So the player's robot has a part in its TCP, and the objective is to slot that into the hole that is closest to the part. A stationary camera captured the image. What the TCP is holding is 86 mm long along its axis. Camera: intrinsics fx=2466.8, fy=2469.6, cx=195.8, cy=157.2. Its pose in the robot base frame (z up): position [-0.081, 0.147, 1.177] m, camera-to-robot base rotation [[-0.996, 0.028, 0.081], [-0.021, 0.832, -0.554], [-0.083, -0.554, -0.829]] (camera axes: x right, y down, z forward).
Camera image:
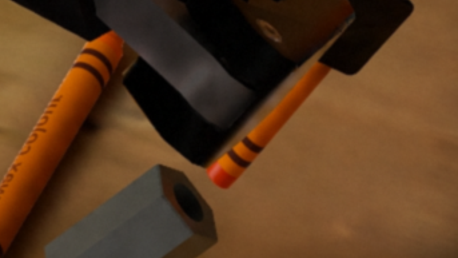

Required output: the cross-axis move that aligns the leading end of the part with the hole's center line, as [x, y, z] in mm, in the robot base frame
[-0.3, 0.5, -0.2]

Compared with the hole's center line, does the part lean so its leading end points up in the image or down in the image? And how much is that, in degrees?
Down, 13°

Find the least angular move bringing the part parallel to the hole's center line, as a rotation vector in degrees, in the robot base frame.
[-1, -11, -7]

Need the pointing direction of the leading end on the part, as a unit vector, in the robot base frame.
[0.65, 0.40, -0.65]

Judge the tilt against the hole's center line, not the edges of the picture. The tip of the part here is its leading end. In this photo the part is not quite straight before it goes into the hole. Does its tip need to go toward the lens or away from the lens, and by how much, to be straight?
Toward the lens, 3°

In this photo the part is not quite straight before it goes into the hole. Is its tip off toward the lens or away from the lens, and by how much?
Away from the lens, 3°

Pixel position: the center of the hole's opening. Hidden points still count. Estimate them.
[188, 202]

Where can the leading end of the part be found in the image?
[216, 178]

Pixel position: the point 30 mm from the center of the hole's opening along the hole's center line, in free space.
[292, 127]

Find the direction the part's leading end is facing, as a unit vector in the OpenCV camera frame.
[-0.60, 0.71, 0.37]

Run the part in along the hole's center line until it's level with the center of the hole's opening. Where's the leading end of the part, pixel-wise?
[186, 200]

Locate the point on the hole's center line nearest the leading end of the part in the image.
[218, 180]

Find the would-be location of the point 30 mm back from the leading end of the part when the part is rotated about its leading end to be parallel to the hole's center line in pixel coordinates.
[321, 102]

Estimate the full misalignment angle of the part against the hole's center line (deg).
13°
